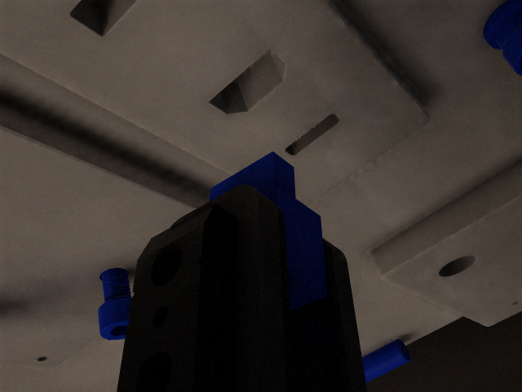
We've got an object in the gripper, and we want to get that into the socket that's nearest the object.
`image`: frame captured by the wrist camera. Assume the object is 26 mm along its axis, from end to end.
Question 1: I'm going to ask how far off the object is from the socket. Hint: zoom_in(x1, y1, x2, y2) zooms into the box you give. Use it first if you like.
zoom_in(90, 20, 330, 260)
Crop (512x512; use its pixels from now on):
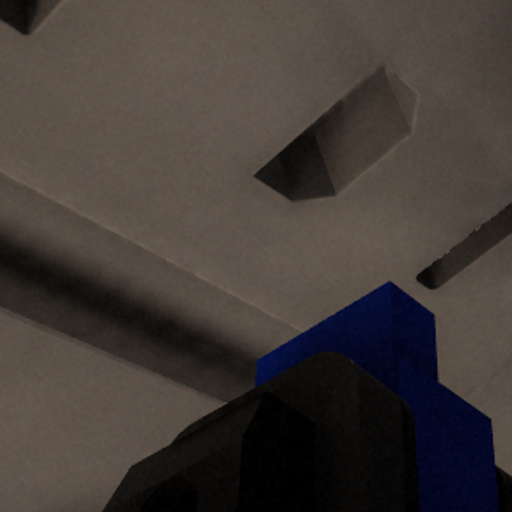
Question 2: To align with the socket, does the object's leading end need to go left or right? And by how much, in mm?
Right, 6.3 mm
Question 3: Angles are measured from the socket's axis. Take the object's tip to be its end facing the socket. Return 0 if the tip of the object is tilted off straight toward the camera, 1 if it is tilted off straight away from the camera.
1
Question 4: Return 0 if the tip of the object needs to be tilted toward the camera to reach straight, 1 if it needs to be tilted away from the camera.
0
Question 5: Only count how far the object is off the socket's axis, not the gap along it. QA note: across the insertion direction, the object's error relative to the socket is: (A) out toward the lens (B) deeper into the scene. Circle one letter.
A
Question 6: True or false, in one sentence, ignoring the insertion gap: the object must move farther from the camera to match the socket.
True, it must move farther from the camera.
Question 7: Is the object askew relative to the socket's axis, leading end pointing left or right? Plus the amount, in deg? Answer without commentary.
Right, 15 degrees
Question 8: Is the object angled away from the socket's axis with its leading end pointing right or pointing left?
Right
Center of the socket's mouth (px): [345, 144]
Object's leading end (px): [351, 343]
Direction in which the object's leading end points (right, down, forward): [0.00, -0.80, 0.60]
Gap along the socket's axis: 28.2 mm
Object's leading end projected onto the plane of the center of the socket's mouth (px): [281, 141]
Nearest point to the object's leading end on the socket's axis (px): [423, 341]
